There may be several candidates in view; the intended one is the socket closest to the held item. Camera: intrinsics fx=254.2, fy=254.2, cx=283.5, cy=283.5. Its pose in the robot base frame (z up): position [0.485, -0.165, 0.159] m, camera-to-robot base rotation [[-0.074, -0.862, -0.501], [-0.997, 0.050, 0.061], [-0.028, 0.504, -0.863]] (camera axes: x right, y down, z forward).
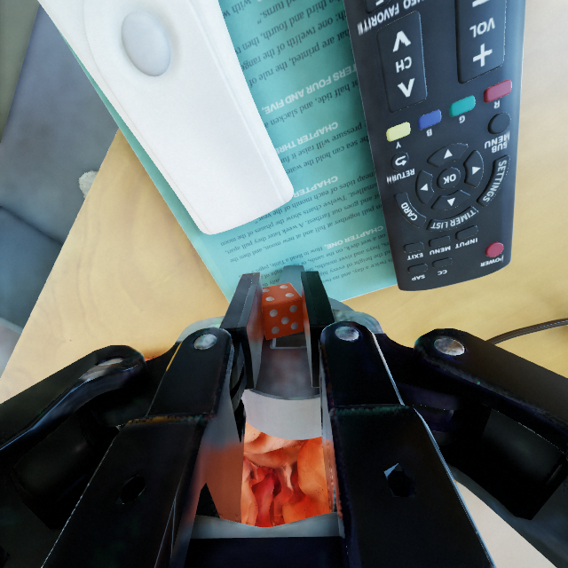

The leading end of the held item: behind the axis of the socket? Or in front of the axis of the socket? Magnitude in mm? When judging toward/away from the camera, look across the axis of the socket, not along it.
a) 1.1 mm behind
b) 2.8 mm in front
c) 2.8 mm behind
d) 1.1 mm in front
c
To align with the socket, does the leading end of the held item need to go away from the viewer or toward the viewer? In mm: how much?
Toward, 2.8 mm
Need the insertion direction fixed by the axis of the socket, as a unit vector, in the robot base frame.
[-1.00, 0.02, 0.00]
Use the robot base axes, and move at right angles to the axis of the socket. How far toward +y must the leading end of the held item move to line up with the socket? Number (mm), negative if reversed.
-5.4
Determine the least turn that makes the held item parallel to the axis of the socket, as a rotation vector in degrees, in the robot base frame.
[0, -5, -1]
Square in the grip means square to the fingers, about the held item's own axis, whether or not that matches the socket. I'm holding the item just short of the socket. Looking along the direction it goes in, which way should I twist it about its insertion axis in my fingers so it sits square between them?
Clockwise
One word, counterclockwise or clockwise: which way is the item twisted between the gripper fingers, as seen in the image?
counterclockwise
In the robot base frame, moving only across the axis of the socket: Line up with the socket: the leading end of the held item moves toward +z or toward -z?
+z
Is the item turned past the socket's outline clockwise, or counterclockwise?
counterclockwise
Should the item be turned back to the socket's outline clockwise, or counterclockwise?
clockwise
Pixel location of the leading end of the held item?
(280, 325)
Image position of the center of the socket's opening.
(294, 331)
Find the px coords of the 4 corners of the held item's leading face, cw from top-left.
(258, 320), (292, 312), (304, 332), (266, 341)
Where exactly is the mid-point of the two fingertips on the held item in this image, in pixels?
(282, 295)
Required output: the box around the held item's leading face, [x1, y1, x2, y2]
[258, 312, 304, 341]
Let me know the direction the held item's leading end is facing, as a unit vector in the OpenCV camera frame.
[0.07, 0.90, 0.42]
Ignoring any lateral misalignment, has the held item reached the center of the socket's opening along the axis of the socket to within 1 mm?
Yes
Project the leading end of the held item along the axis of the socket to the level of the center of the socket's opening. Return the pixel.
(280, 327)
